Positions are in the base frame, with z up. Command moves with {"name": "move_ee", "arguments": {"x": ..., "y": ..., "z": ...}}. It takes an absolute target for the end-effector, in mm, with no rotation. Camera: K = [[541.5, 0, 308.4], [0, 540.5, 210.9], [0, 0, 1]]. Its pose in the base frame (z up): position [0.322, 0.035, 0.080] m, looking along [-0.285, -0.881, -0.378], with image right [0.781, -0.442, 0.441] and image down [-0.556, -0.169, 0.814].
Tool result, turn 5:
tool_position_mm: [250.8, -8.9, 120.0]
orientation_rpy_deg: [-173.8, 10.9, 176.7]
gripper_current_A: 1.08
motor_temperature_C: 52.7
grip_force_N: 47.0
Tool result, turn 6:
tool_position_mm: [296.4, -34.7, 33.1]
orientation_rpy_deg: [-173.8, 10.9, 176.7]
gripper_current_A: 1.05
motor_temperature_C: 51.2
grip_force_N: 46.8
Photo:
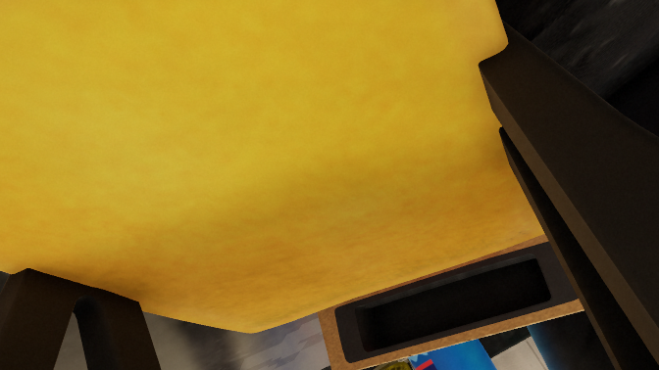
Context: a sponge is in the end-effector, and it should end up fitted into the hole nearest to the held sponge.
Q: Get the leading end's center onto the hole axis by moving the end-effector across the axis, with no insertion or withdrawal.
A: {"name": "move_ee", "arguments": {"x": 283.7, "y": -34.7, "z": 38.0}}
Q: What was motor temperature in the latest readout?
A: 51.2 C
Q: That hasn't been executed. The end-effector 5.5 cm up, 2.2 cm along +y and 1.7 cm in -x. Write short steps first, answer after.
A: Now at [296.4, -34.7, 33.1]
Move by [-17.0, 22.0, 55.0]
x: 296.4 - 17.0 = 279.4
y: -34.7 + 22.0 = -12.7
z: 33.1 + 55.0 = 88.1
Final answer: {"name": "move_ee", "arguments": {"x": 279.4, "y": -12.7, "z": 88.1}}
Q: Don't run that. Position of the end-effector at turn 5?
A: [250.8, -8.9, 120.0]
